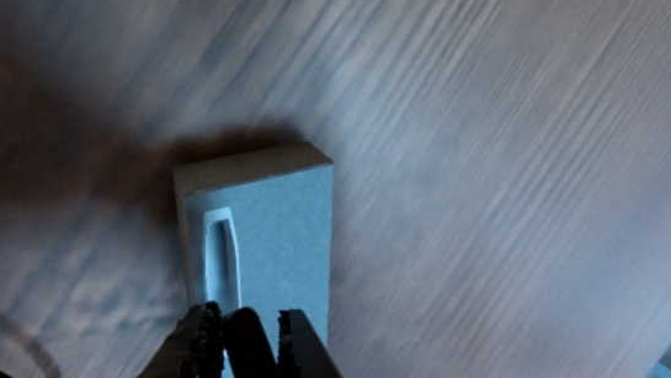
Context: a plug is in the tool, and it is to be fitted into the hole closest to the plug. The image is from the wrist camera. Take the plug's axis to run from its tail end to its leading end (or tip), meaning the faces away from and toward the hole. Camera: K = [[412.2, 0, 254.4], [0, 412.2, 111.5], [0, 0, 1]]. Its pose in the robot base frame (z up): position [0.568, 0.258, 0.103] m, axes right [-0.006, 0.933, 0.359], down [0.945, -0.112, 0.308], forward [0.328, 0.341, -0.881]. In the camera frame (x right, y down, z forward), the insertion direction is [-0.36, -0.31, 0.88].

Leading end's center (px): x=236, y=323
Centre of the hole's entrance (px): x=222, y=289
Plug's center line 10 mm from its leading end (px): x=253, y=370
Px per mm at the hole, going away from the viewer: 2.8
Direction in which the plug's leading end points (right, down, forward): [-0.37, -0.64, 0.67]
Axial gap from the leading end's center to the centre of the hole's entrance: 18.7 mm
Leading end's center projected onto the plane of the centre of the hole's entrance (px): x=214, y=269
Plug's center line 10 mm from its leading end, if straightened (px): x=252, y=360
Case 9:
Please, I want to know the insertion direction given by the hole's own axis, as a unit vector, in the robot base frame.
[0.00, 0.00, -1.00]
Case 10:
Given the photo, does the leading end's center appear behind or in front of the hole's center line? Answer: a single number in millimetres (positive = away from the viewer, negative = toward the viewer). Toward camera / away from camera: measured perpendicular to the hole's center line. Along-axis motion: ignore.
-7.4
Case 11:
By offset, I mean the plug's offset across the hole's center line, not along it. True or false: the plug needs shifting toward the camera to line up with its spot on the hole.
False
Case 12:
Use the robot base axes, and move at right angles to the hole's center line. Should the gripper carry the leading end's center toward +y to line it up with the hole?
Yes
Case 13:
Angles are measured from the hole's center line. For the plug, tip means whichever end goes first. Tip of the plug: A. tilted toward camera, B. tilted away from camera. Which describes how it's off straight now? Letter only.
A
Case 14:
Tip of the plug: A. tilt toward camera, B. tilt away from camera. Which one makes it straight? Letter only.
B
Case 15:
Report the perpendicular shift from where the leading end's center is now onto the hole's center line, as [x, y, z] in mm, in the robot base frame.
[7.0, 2.2, 0.0]
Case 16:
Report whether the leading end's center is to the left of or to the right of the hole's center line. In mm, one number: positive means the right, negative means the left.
-0.1
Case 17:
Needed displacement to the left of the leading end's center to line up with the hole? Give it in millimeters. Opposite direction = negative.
-0.1
